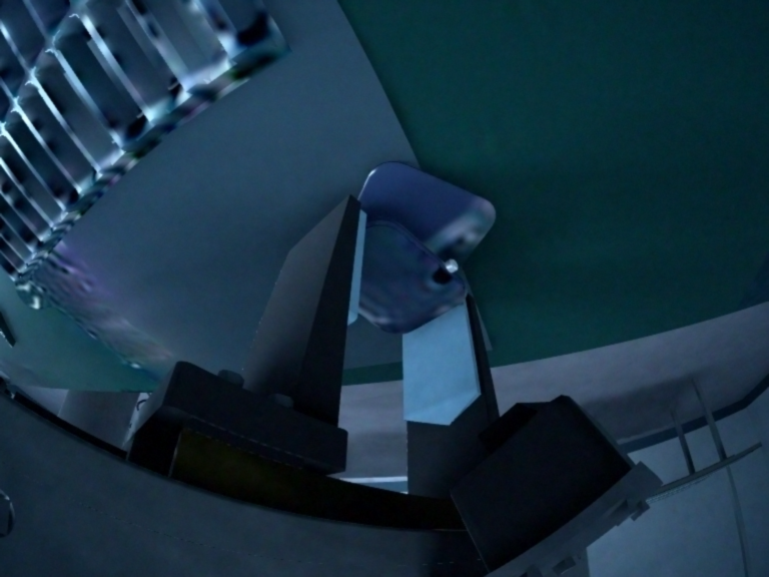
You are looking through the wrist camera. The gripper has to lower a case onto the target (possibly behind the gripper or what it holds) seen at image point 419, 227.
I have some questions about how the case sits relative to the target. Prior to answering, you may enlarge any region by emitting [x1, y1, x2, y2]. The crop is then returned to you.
[230, 40, 570, 380]
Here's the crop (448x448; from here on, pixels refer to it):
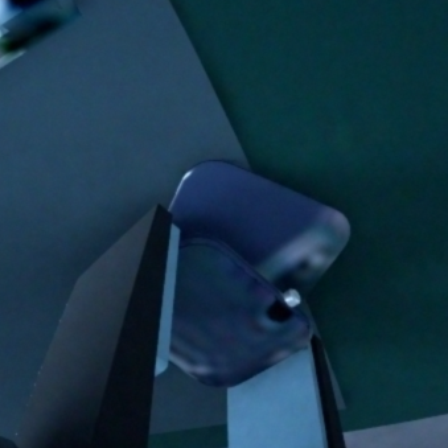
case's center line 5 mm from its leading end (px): (215, 324)
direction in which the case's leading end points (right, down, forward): [0.02, -0.72, 0.69]
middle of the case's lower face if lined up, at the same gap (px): (254, 285)
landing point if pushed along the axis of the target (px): (215, 270)
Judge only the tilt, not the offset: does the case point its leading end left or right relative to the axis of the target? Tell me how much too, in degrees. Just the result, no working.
right, 1°
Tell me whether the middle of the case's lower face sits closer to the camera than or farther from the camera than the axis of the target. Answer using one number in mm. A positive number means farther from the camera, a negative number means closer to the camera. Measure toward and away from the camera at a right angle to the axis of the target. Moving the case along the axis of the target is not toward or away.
+7.1
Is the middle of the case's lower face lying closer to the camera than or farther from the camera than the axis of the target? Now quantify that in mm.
farther, 7.1 mm
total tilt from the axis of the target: 1°
